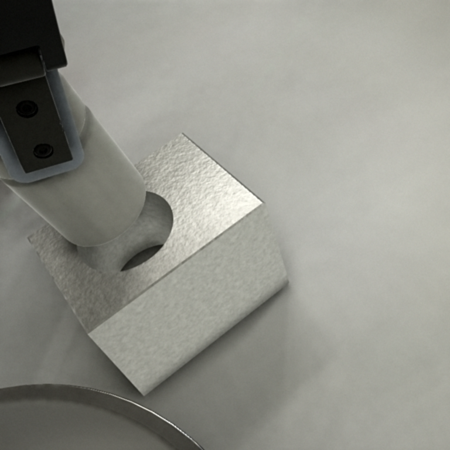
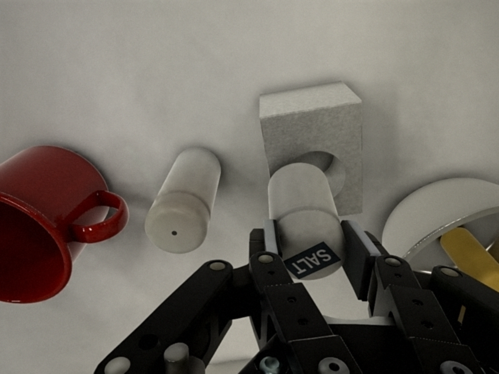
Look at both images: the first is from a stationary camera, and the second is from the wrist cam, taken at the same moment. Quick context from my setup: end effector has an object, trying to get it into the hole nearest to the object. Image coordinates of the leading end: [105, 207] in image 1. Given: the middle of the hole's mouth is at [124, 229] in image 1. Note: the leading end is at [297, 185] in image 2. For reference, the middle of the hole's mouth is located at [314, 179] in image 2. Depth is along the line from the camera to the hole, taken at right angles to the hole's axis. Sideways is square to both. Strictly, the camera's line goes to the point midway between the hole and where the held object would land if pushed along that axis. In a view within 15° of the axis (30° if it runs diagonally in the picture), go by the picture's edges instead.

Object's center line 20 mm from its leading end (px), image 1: [76, 176]
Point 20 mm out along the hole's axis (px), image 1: [103, 194]
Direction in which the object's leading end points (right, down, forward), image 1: [0.36, 0.53, 0.77]
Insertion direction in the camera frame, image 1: [0.24, 0.61, 0.75]
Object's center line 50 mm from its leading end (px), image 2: [307, 245]
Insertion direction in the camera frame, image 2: [0.03, -0.49, 0.87]
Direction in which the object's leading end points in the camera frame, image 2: [0.01, -0.61, 0.79]
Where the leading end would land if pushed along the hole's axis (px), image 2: [296, 182]
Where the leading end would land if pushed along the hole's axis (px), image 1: [109, 214]
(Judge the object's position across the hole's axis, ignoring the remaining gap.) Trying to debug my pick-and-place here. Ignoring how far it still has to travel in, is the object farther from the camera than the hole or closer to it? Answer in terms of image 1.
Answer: Farther
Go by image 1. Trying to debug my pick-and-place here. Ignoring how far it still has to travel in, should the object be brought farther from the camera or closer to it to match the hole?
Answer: Closer
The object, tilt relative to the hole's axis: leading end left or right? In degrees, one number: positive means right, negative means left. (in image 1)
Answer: 7.9
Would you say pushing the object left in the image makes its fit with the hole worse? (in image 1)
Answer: Yes
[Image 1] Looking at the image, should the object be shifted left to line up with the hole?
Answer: No
